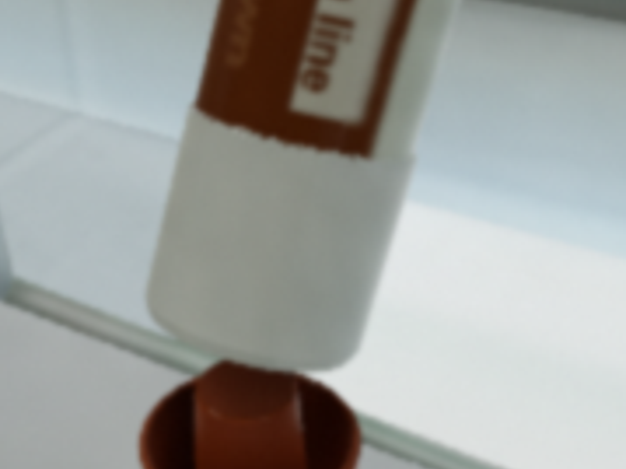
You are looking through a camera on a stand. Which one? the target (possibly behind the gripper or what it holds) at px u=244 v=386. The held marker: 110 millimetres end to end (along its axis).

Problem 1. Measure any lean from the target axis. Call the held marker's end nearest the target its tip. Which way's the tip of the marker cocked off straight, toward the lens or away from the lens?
Toward

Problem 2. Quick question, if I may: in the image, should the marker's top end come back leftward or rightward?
It should come back 17.4° leftward.

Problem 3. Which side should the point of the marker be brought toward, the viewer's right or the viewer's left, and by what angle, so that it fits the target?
The viewer's right, 17.4°

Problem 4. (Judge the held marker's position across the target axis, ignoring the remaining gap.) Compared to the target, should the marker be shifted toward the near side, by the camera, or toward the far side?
Toward the near side, 1.4 mm.

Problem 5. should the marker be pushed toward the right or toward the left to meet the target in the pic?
toward the left
